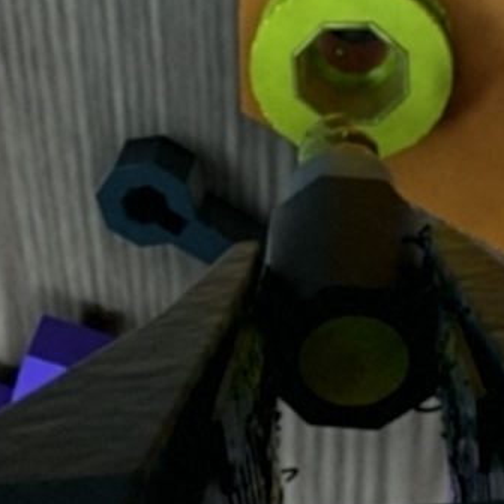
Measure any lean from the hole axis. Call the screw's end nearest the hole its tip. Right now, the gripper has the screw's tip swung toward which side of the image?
Left
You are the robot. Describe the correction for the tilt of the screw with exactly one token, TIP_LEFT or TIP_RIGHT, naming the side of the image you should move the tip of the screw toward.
TIP_RIGHT
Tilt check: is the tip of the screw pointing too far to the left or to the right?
left
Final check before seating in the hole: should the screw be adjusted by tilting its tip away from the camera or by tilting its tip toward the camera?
It should be adjusted by tilting its tip 3° toward the camera.
